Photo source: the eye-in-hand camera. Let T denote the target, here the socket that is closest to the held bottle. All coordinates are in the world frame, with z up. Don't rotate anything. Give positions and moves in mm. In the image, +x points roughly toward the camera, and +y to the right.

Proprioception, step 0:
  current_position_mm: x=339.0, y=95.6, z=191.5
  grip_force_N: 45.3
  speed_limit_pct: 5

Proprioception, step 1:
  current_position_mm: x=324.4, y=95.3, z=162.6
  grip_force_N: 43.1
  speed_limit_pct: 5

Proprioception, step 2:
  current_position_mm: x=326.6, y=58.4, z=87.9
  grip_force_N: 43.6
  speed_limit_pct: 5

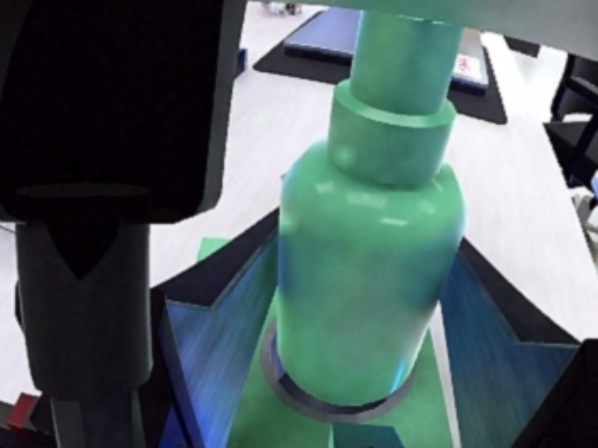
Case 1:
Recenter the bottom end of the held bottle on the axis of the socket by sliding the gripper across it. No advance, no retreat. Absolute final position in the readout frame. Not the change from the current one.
x=327.2, y=56.4, z=87.9
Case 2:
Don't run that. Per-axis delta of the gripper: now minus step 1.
x=2.2, y=-36.9, z=-74.7
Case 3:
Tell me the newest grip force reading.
43.6 N
